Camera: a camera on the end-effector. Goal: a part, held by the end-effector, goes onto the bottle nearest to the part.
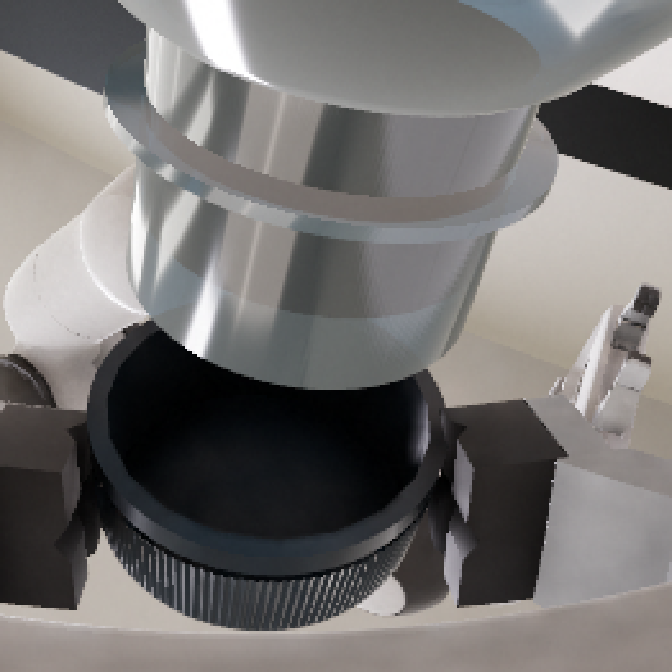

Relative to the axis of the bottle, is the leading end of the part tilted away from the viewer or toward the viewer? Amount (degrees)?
toward, 4°

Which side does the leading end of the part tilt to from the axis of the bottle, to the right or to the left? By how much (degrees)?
left, 4°

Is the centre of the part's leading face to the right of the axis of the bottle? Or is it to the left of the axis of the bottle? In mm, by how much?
right, 0.2 mm

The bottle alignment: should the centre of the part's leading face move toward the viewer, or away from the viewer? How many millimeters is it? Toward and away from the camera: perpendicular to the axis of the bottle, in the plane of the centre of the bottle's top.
toward, 0.6 mm
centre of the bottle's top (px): (299, 270)
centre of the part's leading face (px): (270, 406)
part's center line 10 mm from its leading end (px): (262, 461)
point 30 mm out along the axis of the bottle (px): (251, 471)
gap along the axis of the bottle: 19.2 mm
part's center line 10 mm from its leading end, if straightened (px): (255, 464)
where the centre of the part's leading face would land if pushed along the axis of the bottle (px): (303, 267)
